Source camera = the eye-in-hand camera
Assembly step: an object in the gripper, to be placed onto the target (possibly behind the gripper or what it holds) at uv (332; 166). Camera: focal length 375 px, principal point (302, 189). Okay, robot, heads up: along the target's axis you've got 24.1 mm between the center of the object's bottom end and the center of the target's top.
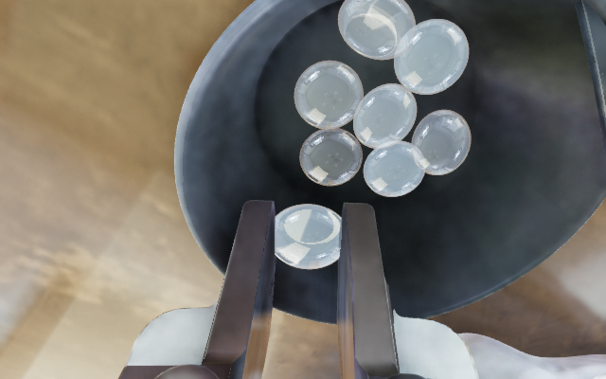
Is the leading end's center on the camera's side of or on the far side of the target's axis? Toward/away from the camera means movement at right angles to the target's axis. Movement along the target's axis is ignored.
Far side

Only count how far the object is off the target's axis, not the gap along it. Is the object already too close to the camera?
No

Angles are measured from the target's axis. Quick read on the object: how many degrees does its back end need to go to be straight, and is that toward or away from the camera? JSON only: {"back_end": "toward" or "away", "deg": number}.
{"back_end": "toward", "deg": 8}

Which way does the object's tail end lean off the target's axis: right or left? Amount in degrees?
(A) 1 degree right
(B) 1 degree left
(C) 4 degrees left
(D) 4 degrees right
C

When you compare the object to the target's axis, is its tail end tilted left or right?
Left

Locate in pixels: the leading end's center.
(308, 226)

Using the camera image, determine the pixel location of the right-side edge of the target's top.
(352, 164)

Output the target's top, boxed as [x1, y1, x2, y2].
[313, 149, 351, 183]

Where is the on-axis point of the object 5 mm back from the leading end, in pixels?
(308, 242)

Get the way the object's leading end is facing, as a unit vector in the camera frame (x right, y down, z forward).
[0.05, -0.66, 0.75]

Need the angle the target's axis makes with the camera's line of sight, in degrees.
30 degrees

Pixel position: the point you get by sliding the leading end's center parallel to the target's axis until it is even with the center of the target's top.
(307, 175)

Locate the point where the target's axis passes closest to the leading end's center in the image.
(339, 216)
